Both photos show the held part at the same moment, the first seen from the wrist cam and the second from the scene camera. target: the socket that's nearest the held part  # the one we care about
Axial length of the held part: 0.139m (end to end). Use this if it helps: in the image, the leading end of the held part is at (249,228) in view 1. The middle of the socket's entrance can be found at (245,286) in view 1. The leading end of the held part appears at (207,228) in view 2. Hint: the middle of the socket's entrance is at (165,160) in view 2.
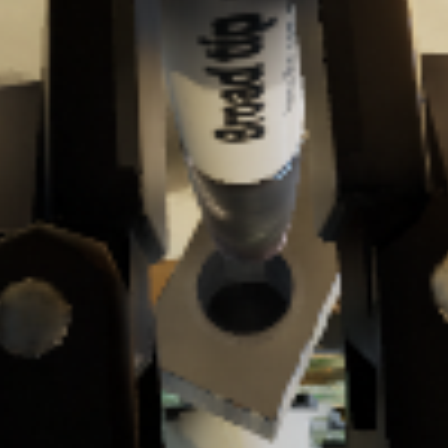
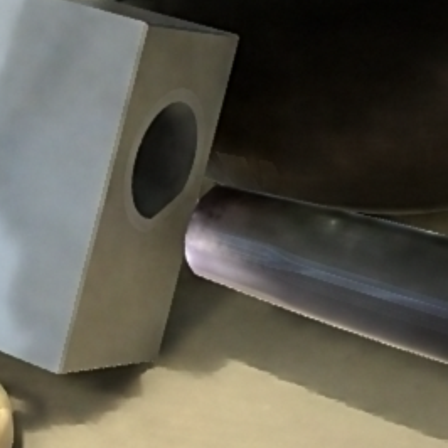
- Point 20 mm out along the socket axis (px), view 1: (242,257)
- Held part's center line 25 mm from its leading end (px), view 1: (245,187)
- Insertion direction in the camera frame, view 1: [0.00, 0.42, 0.91]
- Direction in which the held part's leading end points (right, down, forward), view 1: [0.01, 0.39, 0.92]
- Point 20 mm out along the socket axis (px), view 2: (270,194)
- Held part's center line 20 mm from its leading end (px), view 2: (315,260)
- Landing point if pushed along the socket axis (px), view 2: (161,212)
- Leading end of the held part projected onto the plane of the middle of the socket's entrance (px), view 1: (250,242)
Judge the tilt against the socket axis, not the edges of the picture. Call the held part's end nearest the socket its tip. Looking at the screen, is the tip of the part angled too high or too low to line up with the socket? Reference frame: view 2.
Too low
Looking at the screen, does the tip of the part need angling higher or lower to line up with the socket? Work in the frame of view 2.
Higher
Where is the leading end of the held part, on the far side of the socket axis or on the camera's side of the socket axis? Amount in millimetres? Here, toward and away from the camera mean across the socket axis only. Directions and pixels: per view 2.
4.5 mm to the far side
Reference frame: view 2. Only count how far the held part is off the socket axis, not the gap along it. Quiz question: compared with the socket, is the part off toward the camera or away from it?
Away from it
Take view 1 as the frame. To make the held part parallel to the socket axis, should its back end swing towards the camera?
No
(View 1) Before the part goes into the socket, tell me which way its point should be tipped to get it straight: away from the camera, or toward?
Toward
